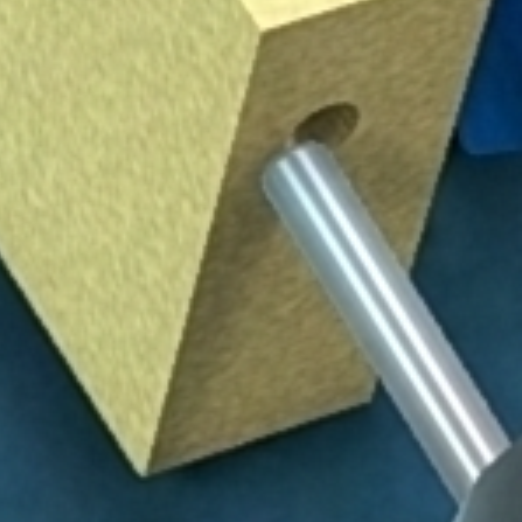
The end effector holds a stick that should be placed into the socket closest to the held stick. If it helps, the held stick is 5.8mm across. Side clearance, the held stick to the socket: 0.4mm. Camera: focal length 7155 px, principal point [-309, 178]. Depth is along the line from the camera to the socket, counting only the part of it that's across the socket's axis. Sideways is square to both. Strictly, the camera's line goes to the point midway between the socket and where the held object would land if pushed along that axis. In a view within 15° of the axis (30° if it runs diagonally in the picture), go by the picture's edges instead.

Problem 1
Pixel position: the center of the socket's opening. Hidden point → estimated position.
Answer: [322, 132]

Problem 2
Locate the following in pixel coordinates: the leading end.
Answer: [290, 161]

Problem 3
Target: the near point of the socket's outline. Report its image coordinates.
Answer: [310, 114]

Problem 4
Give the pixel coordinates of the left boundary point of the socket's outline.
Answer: [286, 156]

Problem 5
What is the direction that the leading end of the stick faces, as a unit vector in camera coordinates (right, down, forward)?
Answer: [-0.43, -0.76, 0.50]

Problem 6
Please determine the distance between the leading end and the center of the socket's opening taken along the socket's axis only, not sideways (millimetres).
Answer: 2.0 mm

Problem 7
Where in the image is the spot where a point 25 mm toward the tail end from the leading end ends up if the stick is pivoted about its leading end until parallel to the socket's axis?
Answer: [450, 399]

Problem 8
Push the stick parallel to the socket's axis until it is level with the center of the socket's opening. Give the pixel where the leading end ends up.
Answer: [278, 142]

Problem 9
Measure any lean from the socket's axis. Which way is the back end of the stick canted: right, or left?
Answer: It's canted left.

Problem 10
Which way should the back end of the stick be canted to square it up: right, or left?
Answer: It should be canted right.

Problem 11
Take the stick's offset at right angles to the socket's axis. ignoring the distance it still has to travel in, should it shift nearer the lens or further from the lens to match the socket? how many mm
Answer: further from the lens, 2.4 mm

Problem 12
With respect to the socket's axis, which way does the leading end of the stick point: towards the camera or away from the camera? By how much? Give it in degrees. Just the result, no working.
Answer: towards, 2 degrees
